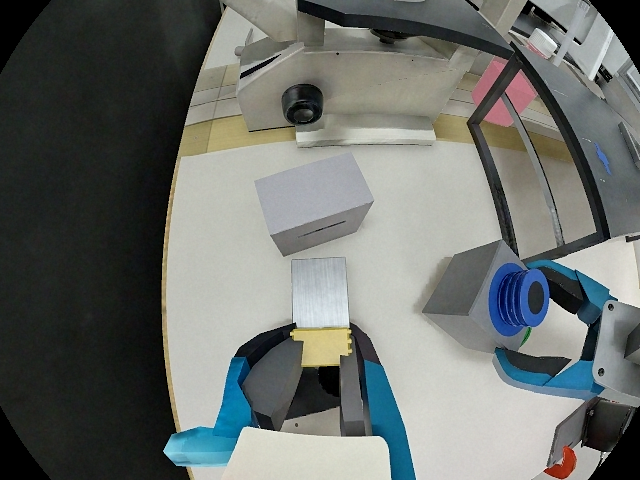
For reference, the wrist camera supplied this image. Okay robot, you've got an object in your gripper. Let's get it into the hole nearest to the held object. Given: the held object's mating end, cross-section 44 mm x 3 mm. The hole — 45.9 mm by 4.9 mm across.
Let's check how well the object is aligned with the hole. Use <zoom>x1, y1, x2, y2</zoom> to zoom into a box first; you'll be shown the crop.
<zoom>190, 180, 400, 390</zoom>
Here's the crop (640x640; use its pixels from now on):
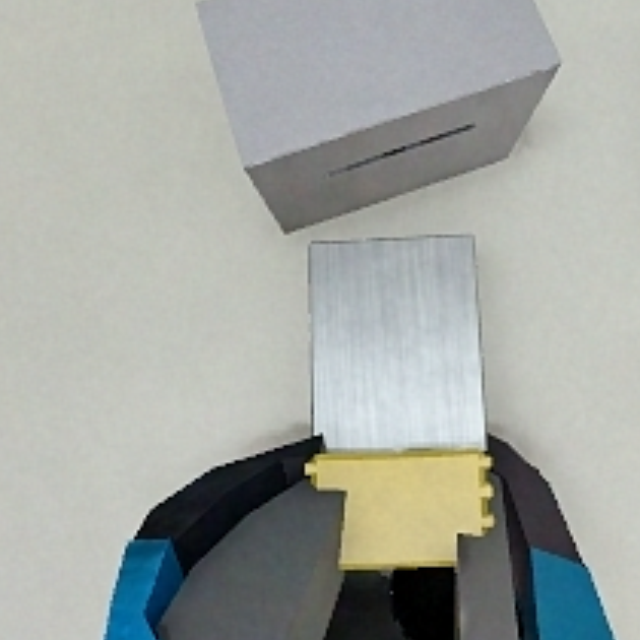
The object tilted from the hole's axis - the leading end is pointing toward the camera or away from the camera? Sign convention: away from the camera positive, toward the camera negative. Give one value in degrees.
8
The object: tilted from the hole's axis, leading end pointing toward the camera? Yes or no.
No
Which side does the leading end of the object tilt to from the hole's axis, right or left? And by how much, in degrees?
Right, 17 deg
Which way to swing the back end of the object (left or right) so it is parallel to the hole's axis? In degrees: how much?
Right, 17 deg
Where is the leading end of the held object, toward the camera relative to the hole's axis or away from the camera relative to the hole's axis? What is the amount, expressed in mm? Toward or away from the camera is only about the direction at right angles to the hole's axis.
Hard to tell from this view: probably between 11.0 mm toward and 3.0 mm away. I'd look again from closer, or from another side.
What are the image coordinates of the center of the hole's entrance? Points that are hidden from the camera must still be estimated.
(399, 150)
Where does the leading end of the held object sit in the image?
(391, 238)
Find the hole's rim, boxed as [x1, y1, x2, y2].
[319, 122, 477, 179]
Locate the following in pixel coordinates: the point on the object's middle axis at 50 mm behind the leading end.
(398, 428)
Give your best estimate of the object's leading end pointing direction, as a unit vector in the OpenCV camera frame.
[-0.04, -0.94, 0.35]
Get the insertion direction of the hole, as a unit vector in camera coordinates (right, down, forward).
[-0.34, -0.91, 0.23]
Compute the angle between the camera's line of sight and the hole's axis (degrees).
75 deg
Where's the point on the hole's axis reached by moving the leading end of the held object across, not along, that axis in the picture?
(427, 227)
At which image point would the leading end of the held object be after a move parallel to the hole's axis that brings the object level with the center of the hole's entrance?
(363, 161)
